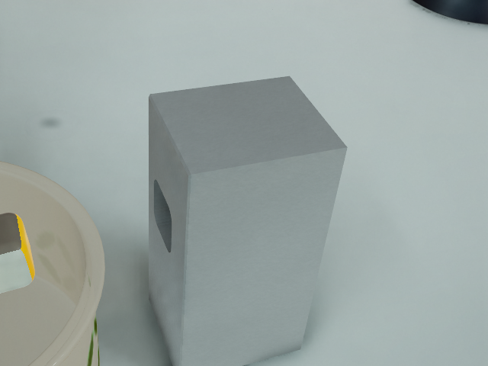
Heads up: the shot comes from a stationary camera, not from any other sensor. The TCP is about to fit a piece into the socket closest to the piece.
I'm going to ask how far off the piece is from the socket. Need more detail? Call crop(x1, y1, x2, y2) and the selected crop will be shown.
crop(0, 76, 290, 366)
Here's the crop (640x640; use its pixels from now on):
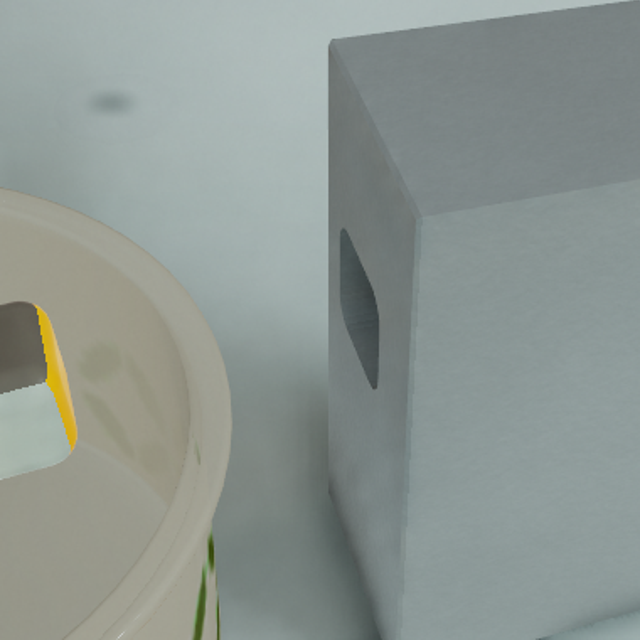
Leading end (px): (63, 375)
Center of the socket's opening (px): (358, 308)
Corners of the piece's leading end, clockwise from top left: (43, 291), (67, 372), (84, 459), (59, 378)
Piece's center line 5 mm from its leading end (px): (23, 385)
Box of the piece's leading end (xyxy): [43, 291, 84, 459]
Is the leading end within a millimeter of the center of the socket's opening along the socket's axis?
No
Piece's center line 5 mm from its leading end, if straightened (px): (23, 383)
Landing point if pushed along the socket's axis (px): (363, 316)
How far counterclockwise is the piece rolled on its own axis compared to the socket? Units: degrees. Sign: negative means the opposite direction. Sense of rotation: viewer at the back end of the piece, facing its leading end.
0
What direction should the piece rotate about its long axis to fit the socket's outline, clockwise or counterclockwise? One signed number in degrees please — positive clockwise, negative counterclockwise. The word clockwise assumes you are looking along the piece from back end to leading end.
0
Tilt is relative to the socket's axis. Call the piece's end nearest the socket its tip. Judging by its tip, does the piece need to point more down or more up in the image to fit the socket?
down
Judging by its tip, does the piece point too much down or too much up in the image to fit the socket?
up
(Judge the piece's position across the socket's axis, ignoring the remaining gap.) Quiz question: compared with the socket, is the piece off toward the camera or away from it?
Toward it
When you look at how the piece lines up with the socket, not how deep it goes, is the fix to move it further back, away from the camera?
Yes
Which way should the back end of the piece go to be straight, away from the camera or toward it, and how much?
Toward the camera, 4 degrees.
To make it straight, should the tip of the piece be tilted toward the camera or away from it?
The tip should be tilted 4° away from the camera.
